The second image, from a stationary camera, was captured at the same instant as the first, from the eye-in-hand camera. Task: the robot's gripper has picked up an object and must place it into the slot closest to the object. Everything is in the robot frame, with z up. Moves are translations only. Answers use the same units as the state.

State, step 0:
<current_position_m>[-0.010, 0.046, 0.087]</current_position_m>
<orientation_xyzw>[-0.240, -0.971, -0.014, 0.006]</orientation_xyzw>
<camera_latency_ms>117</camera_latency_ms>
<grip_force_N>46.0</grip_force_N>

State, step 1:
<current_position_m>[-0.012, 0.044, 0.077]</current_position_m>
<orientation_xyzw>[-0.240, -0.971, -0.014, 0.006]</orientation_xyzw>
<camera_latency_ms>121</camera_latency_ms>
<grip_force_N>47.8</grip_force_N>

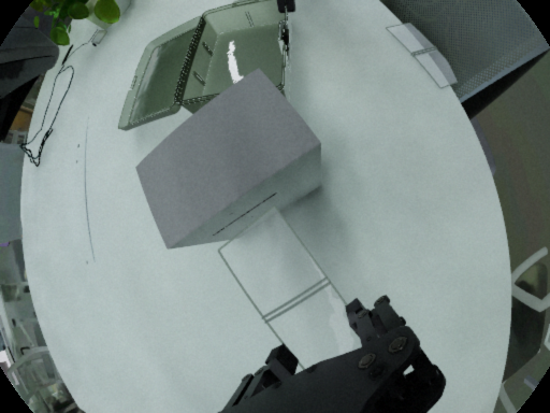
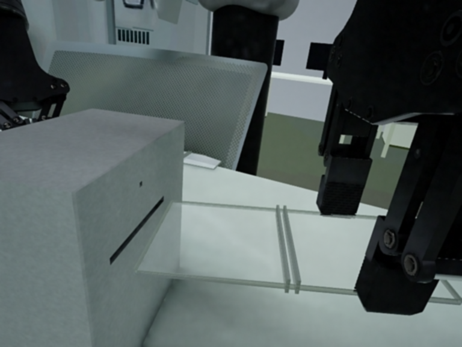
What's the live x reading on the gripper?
-0.012
